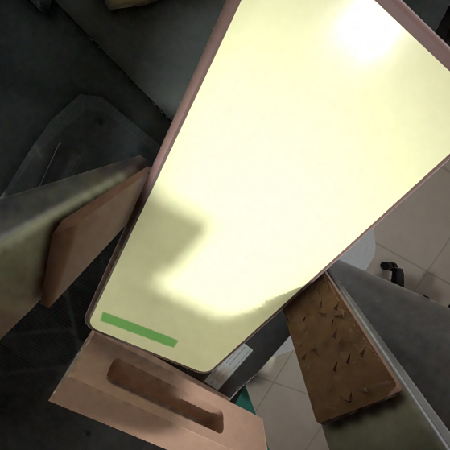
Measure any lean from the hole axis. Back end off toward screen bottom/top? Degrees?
Toward screen top, 5°
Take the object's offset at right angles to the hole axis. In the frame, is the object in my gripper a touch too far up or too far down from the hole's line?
up
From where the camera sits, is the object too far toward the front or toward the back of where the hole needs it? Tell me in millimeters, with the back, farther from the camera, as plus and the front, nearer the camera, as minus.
-9 mm
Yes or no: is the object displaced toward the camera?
Yes
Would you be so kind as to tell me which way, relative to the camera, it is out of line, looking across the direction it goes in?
Toward the camera
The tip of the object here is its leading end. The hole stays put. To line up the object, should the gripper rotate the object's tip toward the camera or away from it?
Rotate the tip 6° toward the camera.
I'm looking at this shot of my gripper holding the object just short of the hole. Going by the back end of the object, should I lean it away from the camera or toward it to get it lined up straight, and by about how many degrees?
Away from the camera, 6°
